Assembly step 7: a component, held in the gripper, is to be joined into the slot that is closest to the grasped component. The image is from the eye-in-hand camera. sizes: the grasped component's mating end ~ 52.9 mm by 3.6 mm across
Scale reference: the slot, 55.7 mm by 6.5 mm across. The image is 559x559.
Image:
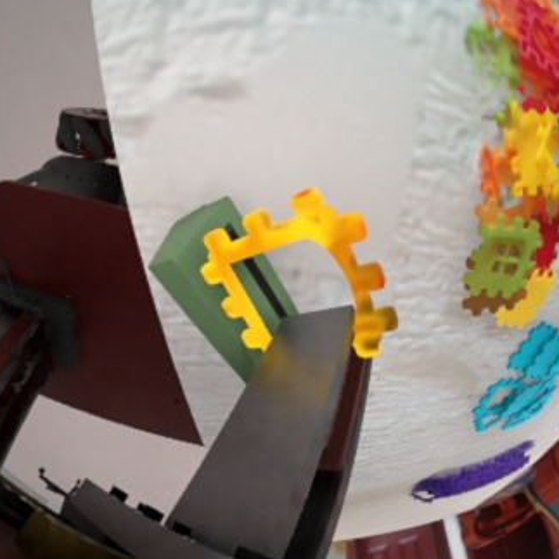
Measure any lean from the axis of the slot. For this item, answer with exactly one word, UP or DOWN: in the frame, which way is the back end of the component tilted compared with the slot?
UP
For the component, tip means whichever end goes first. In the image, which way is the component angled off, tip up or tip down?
Tip down
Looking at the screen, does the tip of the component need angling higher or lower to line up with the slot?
Higher
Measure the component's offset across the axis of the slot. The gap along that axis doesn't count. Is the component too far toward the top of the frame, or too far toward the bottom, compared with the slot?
Too far toward the bottom
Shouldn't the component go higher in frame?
Yes
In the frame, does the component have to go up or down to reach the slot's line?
It has to go up in the frame.
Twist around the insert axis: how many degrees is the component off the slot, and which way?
9°, clockwise
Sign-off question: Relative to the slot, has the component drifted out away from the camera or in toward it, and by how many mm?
In toward the camera, 36.9 mm
